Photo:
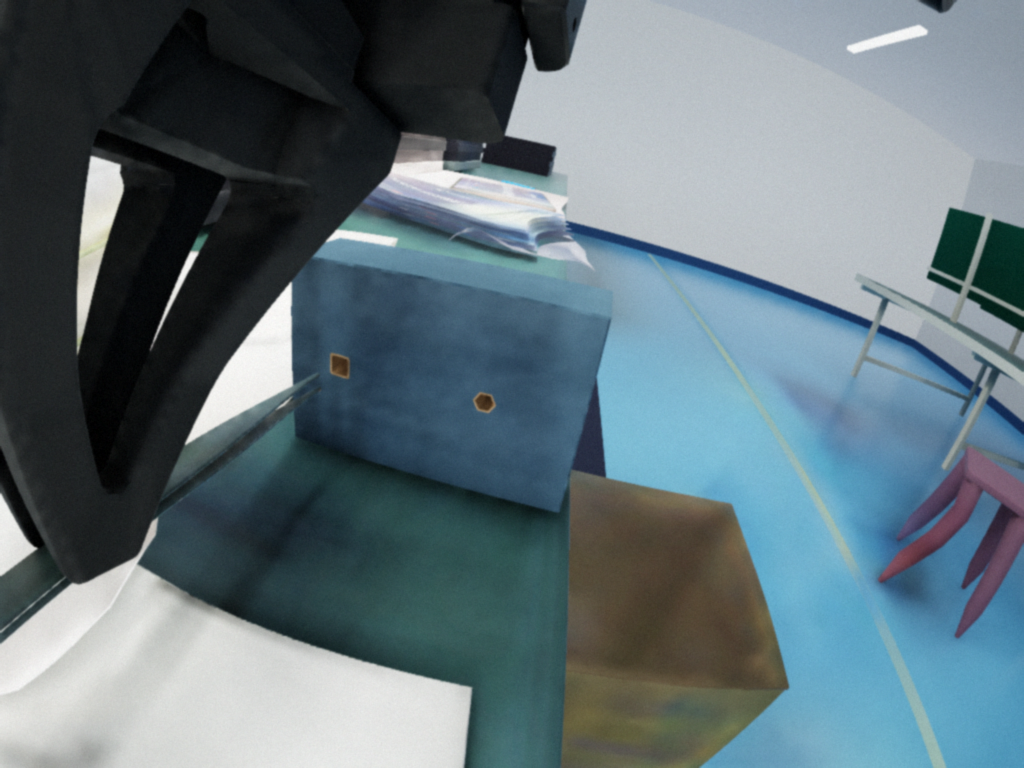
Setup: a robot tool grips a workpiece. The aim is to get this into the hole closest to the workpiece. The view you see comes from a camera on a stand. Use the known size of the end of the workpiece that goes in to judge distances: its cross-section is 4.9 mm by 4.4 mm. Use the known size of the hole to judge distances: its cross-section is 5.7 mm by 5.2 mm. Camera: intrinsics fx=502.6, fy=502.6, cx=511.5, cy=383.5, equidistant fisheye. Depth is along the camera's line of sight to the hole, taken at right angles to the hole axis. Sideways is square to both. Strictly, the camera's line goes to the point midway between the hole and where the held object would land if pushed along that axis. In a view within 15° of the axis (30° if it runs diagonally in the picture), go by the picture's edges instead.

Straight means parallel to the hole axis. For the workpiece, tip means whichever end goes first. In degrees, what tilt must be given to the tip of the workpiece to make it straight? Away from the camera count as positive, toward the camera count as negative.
-4°

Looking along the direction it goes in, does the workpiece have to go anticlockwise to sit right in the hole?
No

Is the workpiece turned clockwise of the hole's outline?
No.

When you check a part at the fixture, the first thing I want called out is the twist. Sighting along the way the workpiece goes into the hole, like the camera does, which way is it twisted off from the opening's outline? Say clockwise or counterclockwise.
counterclockwise

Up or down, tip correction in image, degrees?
Up 4°

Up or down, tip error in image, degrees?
Down 4°

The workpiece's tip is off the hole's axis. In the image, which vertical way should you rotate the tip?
Up

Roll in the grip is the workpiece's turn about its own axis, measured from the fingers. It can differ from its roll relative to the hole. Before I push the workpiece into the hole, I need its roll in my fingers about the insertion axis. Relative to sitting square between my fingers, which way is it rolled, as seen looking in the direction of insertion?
Counterclockwise
